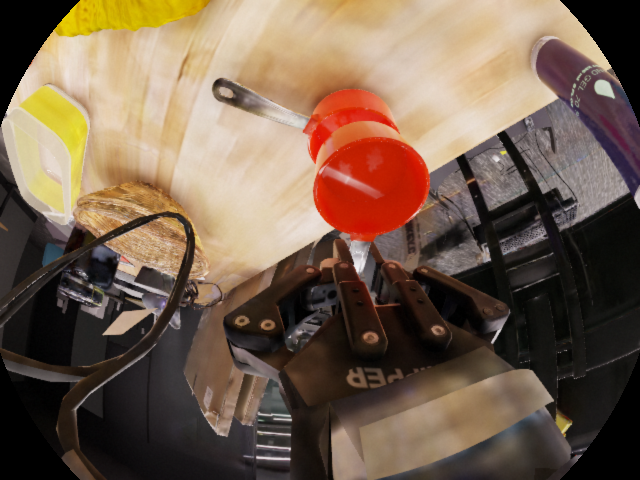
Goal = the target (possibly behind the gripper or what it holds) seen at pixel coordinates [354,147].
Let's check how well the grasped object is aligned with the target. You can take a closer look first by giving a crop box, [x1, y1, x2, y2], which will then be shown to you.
[270, 10, 510, 250]
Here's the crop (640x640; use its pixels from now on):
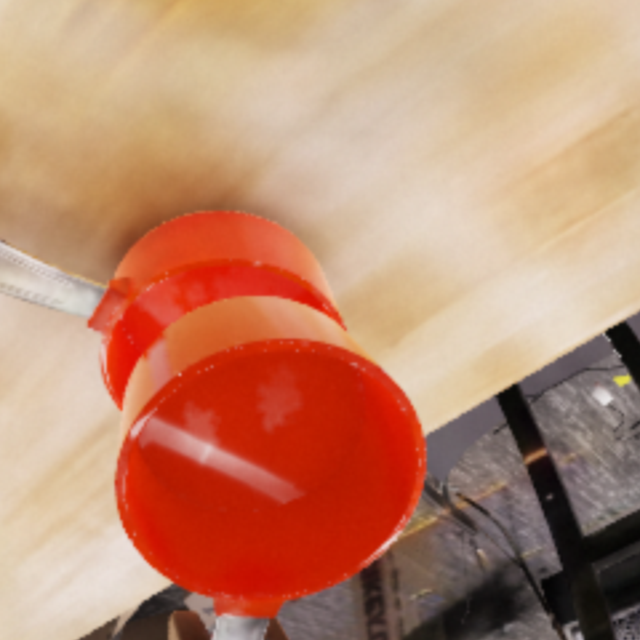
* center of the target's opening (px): [226, 367]
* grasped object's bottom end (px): [250, 413]
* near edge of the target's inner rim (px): [212, 266]
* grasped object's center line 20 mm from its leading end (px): [266, 457]
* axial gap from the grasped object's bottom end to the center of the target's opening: 35 mm
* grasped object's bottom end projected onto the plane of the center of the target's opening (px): [239, 328]
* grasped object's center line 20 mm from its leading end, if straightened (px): [257, 477]
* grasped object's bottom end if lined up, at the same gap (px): [233, 453]

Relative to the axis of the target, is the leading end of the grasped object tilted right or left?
left

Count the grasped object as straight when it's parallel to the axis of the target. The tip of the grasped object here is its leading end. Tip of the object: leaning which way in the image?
Left

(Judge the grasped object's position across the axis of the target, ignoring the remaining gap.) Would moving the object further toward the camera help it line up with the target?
No

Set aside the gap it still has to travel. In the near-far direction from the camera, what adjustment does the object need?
Move it farther from the camera.

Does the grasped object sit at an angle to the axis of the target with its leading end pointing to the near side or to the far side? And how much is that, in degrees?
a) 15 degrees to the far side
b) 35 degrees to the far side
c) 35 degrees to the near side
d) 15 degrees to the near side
a
